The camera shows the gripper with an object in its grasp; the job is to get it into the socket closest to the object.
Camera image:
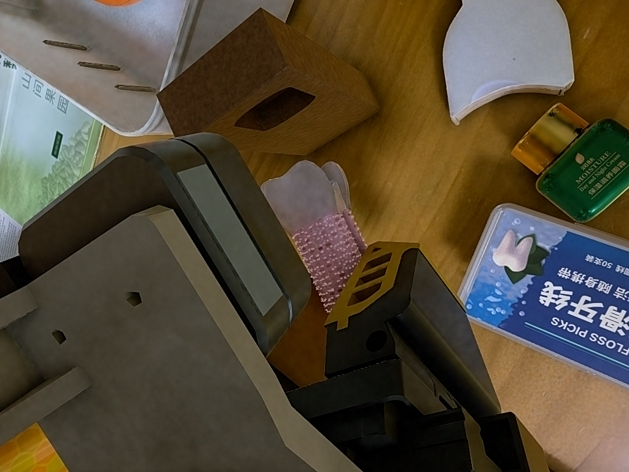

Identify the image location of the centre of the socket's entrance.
(275, 111)
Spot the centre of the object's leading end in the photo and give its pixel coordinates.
(297, 171)
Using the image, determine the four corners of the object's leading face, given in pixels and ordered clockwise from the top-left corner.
(256, 185), (303, 157), (334, 159), (292, 183)
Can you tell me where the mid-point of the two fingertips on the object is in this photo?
(348, 263)
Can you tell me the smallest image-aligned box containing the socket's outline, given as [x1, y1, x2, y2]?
[234, 87, 314, 130]
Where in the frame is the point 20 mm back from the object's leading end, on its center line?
(318, 215)
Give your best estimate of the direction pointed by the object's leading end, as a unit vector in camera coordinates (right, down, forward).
[-0.42, -0.91, 0.05]
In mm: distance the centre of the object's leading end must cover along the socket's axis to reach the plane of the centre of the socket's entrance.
27.4 mm
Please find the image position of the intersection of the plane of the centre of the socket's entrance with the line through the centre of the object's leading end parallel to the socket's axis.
(270, 111)
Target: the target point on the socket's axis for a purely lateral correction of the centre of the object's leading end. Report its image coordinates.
(303, 170)
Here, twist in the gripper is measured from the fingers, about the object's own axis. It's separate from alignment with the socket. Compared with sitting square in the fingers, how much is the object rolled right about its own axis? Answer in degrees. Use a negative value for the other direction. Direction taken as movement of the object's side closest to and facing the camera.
1
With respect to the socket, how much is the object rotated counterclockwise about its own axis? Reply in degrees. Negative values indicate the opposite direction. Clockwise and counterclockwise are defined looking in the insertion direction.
-1
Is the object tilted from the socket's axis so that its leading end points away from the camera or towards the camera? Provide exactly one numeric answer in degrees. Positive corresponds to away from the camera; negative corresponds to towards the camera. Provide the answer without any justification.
0
